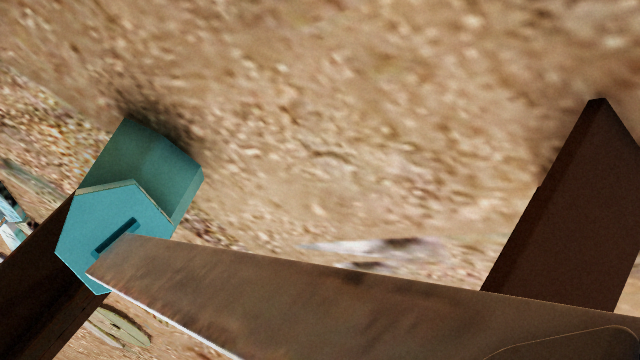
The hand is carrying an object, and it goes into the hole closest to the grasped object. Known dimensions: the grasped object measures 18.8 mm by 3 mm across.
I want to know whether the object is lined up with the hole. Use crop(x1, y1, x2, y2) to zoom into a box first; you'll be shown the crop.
crop(50, 190, 210, 350)
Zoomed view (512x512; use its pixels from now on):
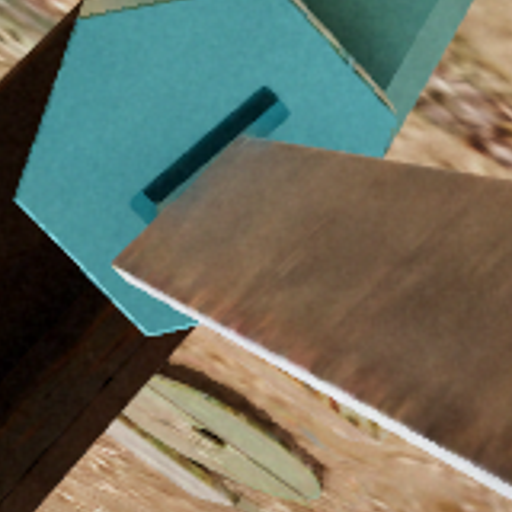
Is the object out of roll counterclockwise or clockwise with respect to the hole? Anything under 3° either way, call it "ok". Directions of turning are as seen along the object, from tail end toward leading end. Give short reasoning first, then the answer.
Across its leading end, its midline runs from [118, 273] to [251, 142]
Matched to the hole, that would run from [116, 271] to [253, 144]
So it's rolled about 2° counterclockwise
Answer: ok
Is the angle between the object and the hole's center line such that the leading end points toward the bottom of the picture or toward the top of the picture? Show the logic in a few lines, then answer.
Leading end at [186, 207]
50 mm back along its center line: [287, 241]
If it were straight, that would be at [189, 315]
The difference has a component of 65.0 px toward the top of the picture
At about 11.6 px/mm, that's 65.0 / 11.6 = 5.6 mm
Its tail end leans asin(5.6 / 50) = 6° that way, so its leading end points toward the bottom of the picture
Answer: down
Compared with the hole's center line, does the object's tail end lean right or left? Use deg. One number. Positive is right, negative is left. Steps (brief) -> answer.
Leading end at [186, 207]
50 mm back along its center line: [287, 241]
If it were straight, that would be at [189, 315]
The difference has a component of 100.9 px right
At about 12.18 px/mm, that's 100.9 / 12.18 = 8.3 mm
Its tail end leans asin(8.3 / 50) = 10° that way, so its leading end points left
Answer: 10
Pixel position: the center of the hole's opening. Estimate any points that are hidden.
[210, 158]
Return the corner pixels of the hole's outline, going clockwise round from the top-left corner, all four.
[126, 203], [265, 83], [293, 113], [155, 233]
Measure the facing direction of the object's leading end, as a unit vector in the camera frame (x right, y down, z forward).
[-0.43, 0.03, 0.90]
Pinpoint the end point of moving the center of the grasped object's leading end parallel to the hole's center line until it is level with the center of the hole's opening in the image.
[184, 162]
